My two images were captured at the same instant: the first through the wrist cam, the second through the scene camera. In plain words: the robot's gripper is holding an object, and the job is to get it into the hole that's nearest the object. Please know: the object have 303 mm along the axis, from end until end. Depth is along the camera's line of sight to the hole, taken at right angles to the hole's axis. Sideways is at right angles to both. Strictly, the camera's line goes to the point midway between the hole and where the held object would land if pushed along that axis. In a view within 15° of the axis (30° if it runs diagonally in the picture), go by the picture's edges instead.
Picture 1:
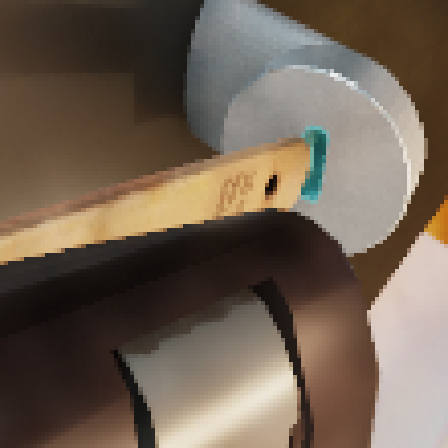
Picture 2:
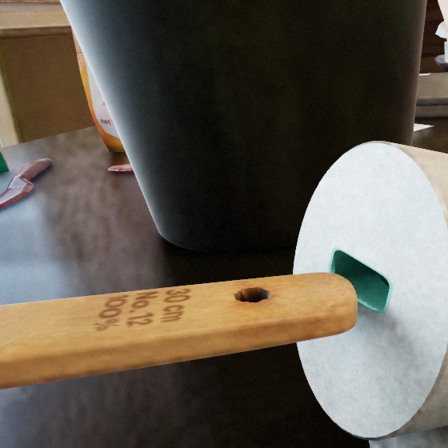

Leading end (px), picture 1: [297, 169]
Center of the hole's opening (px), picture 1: [311, 163]
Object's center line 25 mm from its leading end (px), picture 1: [252, 186]
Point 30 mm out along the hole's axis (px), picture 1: [272, 218]
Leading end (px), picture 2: [351, 298]
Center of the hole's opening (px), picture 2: [357, 280]
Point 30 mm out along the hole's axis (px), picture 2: [220, 279]
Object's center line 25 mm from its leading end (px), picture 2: [227, 313]
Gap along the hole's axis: 2 mm
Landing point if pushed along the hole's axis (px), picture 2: [359, 298]
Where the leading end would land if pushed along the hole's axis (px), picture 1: [300, 166]
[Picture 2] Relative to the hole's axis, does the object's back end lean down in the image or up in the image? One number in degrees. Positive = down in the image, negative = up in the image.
5.6
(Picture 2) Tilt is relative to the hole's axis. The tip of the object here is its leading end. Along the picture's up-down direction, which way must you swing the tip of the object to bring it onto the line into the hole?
Downward
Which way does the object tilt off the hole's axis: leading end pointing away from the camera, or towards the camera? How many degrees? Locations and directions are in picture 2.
18.3° towards
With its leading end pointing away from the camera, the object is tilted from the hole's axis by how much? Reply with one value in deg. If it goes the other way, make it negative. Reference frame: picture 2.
-18.3
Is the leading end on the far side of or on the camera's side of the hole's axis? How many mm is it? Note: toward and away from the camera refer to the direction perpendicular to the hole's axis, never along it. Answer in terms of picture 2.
1 mm to the camera's side
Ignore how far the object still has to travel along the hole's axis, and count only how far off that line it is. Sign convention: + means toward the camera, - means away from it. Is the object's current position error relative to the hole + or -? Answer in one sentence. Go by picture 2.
The error is +.
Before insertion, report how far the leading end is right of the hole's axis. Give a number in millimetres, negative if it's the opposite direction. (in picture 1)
-2
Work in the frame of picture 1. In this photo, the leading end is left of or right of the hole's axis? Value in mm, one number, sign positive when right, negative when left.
-2
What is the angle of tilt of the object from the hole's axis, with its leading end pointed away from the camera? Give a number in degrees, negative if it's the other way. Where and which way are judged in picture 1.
9.5
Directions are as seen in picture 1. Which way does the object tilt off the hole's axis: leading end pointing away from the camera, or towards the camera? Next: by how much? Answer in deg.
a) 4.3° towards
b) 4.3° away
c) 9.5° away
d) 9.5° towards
c
